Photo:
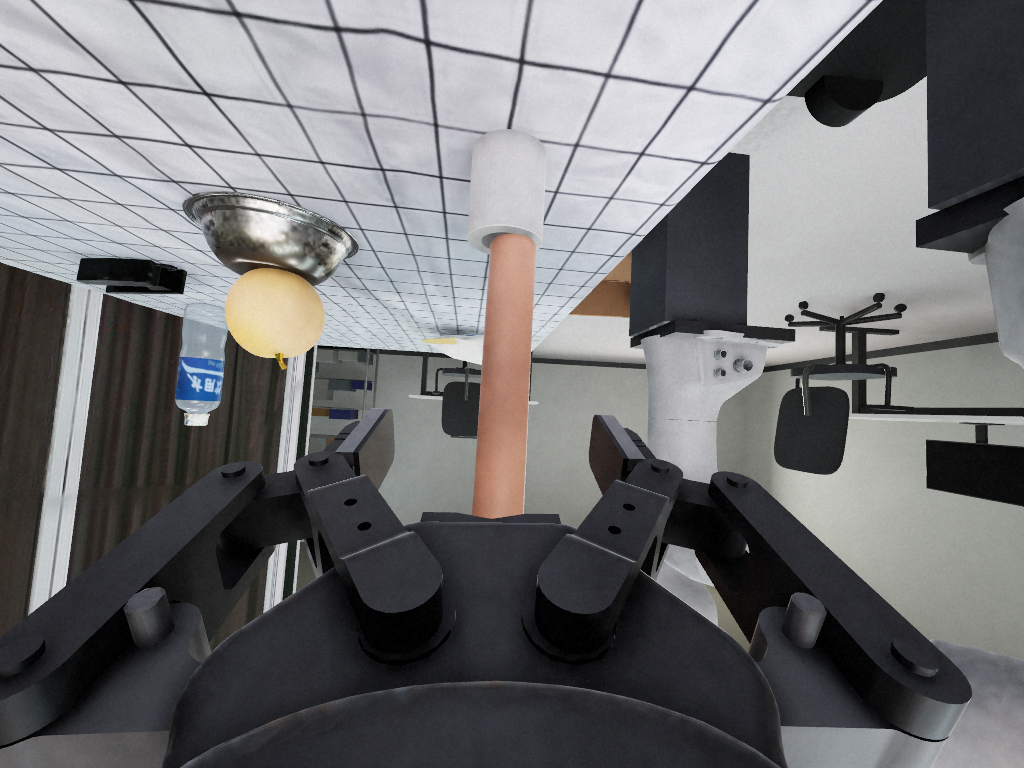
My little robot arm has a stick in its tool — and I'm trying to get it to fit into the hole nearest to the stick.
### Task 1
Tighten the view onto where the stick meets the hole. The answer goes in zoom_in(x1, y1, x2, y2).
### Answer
zoom_in(390, 190, 650, 450)
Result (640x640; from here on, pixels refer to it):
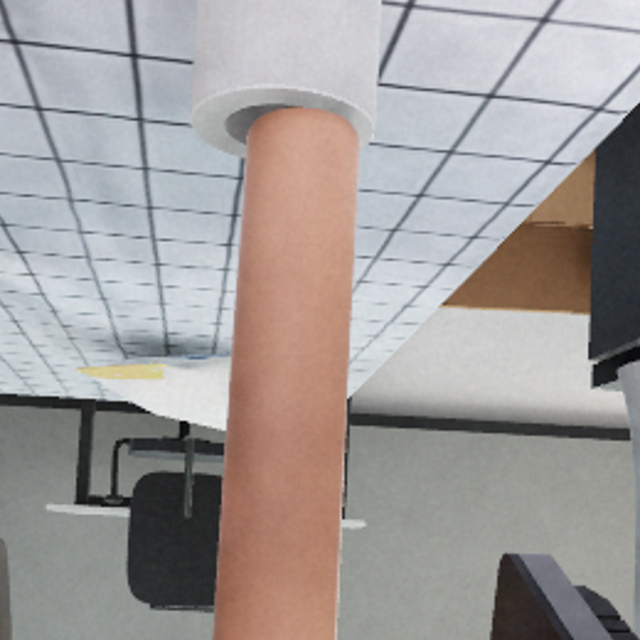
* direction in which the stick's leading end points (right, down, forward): [0.05, -0.98, 0.17]
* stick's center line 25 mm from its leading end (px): [298, 236]
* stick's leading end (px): [303, 134]
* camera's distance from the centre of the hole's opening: 24.3 cm
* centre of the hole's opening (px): [282, 129]
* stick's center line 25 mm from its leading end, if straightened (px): [298, 241]
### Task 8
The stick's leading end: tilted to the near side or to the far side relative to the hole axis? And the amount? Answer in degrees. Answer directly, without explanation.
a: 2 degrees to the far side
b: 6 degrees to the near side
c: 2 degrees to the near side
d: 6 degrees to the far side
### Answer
d
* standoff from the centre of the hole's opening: 2.8 mm
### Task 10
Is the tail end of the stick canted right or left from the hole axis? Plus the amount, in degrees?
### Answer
0 degrees
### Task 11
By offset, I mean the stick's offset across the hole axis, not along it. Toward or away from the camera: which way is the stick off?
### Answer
Toward the camera
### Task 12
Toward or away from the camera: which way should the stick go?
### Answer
Away from the camera
